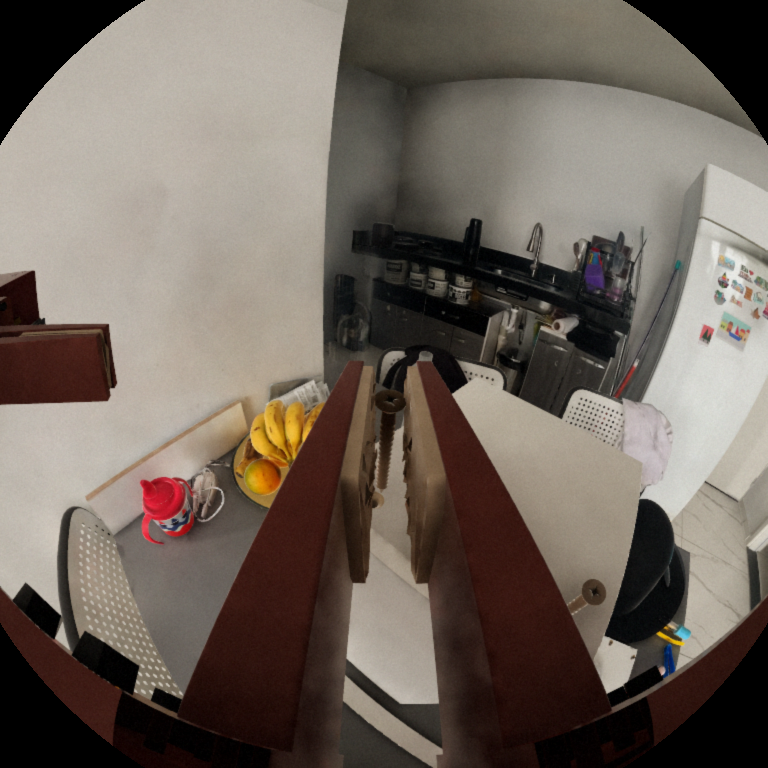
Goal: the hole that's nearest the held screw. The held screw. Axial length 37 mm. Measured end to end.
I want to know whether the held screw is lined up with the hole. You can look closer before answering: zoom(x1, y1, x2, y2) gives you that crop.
zoom(280, 400, 460, 580)
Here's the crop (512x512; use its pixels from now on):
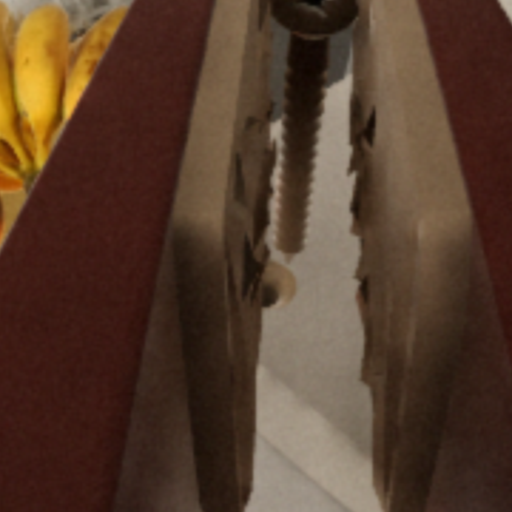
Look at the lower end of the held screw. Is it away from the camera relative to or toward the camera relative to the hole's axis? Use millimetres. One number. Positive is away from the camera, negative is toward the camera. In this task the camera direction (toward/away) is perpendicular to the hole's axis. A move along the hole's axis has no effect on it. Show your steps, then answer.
Bottom at (287, 265), hole at (264, 284)
Gap along the axis ≈ 9.9 mm
Pushed straight in, it lands at (280, 318)
Its miss has a component of 32.0 px toward the camera
Scale that way ≈ 6.88 px/mm
Offset = 32.0 / 6.88 = 4.7 mm
Answer: -4.7
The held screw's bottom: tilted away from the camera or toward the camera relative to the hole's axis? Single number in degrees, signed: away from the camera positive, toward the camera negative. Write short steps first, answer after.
If it were straight, the held screw would be seen about 38° from end-on
It's seen about 33° from end-on
Its rear end leans 38 - 33 = 5° toward the camera, so its bottom points away from the camera
Answer: 5
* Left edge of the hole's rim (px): (236, 281)
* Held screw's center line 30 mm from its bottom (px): (307, 61)
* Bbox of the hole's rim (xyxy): [236, 263, 291, 306]
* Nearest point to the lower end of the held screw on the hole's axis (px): (269, 230)
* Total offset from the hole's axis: 5.2 mm
